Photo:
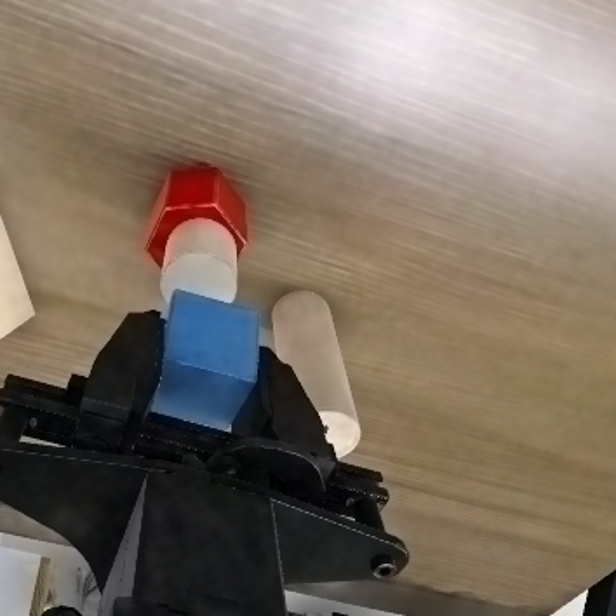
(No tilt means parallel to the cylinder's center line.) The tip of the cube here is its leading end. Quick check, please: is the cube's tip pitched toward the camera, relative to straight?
Yes

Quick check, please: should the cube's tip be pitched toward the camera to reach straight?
No

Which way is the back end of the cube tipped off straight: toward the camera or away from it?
The back end is tipped away from the camera.

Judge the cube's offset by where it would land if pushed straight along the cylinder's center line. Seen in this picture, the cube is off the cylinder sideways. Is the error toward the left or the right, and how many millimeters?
Toward the right, 3.7 mm

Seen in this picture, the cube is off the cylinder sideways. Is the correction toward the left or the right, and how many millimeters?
Toward the left, 3.7 mm

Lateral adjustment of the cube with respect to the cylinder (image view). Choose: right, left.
Left

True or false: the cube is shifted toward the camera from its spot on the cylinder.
True

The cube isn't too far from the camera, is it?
No, it isn't.

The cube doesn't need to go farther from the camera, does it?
Yes, it does.

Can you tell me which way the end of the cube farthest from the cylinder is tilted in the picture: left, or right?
Left

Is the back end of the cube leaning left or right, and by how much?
Left, 3°

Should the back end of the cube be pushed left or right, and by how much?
Right, 3°
